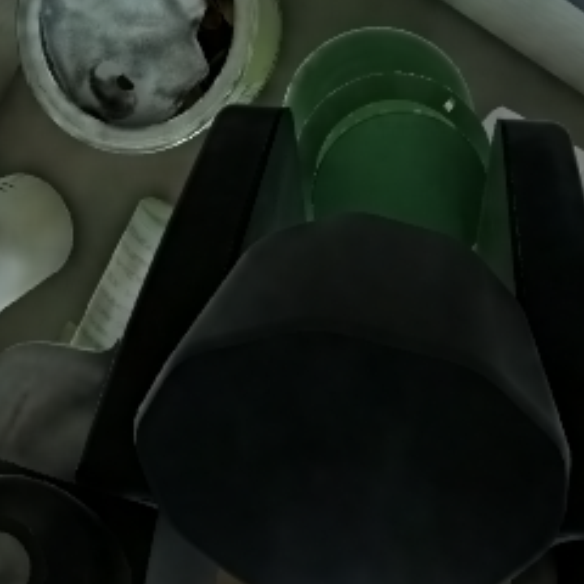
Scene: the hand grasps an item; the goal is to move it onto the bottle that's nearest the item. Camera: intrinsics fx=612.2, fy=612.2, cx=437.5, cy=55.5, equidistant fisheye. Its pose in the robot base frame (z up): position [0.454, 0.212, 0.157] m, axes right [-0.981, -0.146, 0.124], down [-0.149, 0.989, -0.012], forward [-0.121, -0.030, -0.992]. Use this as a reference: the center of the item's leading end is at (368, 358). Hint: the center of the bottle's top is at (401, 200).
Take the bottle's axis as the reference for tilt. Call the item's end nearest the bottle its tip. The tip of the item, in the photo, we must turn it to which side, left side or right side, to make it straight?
left
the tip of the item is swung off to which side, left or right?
right
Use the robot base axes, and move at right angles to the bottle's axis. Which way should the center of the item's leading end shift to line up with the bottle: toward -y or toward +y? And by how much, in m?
-y, 0.0058 m
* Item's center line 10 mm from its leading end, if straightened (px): (372, 438)
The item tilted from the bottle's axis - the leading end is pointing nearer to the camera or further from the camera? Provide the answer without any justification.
Nearer
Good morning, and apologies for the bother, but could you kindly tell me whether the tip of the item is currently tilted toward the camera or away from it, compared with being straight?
Toward
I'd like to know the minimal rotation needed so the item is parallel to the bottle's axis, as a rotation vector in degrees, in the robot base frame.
[7, -6, 0]
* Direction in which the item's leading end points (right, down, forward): [0.00, -0.10, 1.00]
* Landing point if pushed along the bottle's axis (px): (364, 246)
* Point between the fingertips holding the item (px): (390, 180)
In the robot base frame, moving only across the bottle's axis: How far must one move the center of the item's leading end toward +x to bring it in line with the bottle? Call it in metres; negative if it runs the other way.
-0.0034
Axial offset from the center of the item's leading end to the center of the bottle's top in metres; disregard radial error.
Can't tell exactly from nearly end-on: probably 0.0180 to 0.0290 m. A side view would settle it.
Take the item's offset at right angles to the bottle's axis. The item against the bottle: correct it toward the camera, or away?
toward the camera
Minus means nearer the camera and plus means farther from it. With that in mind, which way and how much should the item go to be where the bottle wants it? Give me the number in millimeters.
-4.6 mm
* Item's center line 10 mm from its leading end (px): (352, 452)
